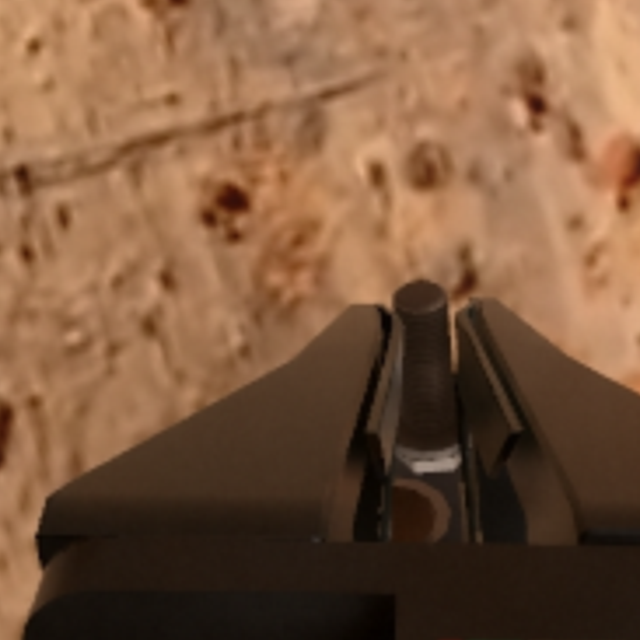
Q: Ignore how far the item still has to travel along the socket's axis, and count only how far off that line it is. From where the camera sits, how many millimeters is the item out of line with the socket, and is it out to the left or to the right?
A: 9.0 mm, to the right

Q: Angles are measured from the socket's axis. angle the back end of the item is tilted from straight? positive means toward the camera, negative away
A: +8°

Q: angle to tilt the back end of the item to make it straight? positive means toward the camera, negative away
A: -8°

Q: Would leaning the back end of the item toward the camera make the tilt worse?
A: Yes

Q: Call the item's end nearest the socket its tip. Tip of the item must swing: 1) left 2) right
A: 2

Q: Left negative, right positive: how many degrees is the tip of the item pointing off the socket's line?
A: -3°

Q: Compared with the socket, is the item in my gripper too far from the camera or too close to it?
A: It's too far from the camera.

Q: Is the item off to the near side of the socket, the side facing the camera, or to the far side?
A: far
